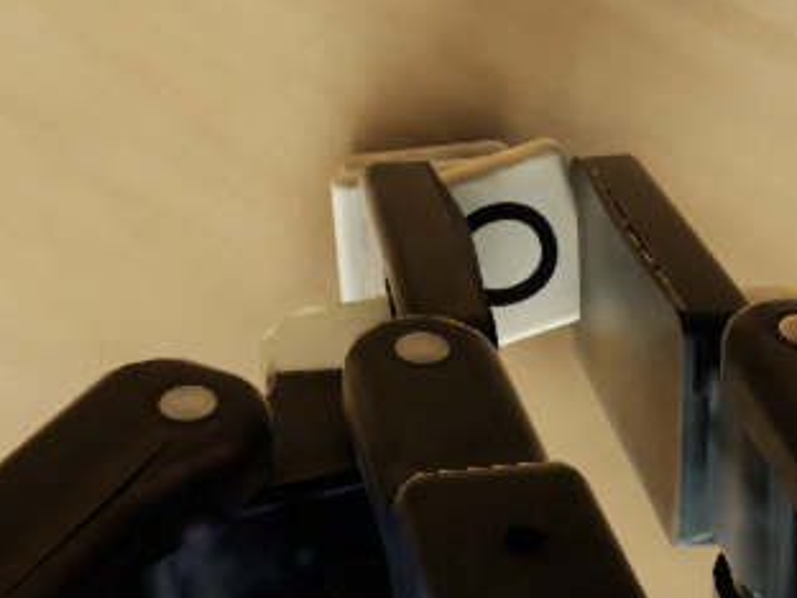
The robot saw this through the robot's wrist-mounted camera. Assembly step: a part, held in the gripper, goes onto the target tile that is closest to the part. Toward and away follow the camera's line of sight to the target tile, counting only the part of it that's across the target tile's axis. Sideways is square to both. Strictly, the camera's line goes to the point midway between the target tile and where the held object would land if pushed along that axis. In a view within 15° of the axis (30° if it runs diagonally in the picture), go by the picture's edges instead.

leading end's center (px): x=494, y=242
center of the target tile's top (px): x=428, y=257
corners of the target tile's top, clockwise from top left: x=332, y=180, x=508, y=161, x=522, y=333, x=348, y=352
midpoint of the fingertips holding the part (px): x=496, y=243
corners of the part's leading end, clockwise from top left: x=383, y=188, x=552, y=131, x=605, y=297, x=437, y=353
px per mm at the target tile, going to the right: 9.4
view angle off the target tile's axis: 21.0°
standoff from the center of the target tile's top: 1.9 mm
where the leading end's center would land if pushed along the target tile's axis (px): x=490, y=237

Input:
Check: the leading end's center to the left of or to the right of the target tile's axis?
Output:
right

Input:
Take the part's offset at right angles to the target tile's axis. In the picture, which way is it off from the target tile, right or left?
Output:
right

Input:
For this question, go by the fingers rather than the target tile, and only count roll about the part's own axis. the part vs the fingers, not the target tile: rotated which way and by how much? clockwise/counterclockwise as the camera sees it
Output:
counterclockwise, 16.3°

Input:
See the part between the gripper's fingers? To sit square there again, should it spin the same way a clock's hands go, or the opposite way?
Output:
It should spin the same way as a clock's hands, by 16.3°.

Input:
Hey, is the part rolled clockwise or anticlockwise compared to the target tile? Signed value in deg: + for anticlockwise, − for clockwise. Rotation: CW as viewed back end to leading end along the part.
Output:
+12.7

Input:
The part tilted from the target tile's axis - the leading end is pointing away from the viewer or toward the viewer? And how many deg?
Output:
1.5° away
